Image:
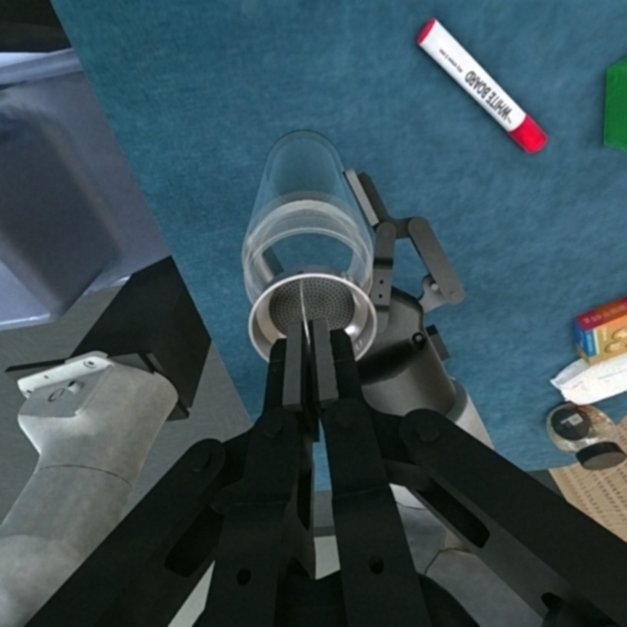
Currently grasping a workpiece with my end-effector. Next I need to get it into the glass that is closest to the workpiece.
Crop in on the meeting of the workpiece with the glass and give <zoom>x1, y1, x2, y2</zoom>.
<zoom>190, 160, 420, 390</zoom>
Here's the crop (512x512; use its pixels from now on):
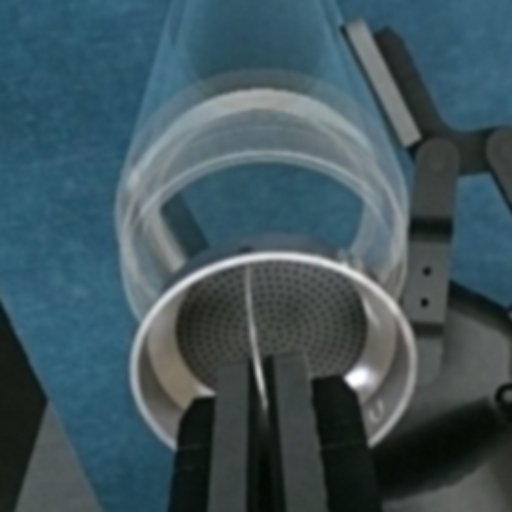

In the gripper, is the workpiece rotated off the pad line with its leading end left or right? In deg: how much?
1° left

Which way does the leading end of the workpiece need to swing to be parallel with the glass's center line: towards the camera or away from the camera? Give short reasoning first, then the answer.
Leading end at (272, 333)
10 mm back along its center line: (273, 364)
If it were straight, that would be at (273, 367)
The difference has a component of 3.3 px towards the camera
At about 4.03 px/mm, that's 3.3 / 4.03 = 0.8 mm
Its back end leans asin(0.8 / 10) = 5° that way, so its leading end points away from the camera
Answer: towards

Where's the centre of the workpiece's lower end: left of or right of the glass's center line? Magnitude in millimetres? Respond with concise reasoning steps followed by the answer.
Leading end at (272, 333), glass at (265, 281)
Gap along the axis ≈ 18.7 mm
Pushed straight in, it lands at (268, 278)
Its miss has a component of 3.9 px right
Scale that way ≈ 4.62 px/mm
Offset = 3.9 / 4.62 = 0.8 mm
Answer: 0.8 mm right

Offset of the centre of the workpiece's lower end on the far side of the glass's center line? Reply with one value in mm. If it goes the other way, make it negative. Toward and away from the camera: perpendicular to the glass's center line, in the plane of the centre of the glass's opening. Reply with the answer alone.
-0.6
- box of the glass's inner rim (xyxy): [135, 163, 392, 373]
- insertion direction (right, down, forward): [-0.04, -0.64, 0.77]
